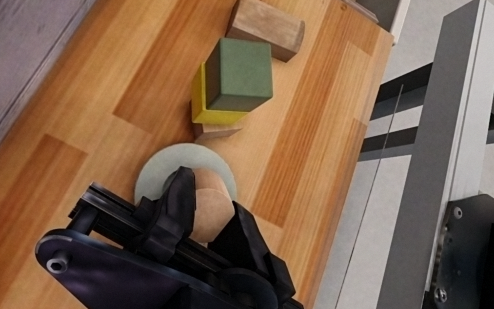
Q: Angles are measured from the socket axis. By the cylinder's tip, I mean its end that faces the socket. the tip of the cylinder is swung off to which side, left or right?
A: right

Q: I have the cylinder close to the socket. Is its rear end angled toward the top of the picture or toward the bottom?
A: Bottom

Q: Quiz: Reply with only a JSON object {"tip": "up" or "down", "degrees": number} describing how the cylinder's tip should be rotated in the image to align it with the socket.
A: {"tip": "down", "degrees": 25}

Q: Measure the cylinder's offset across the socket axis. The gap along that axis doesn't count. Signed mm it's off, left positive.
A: -5.3 mm

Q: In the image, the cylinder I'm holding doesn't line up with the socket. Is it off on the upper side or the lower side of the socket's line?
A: upper
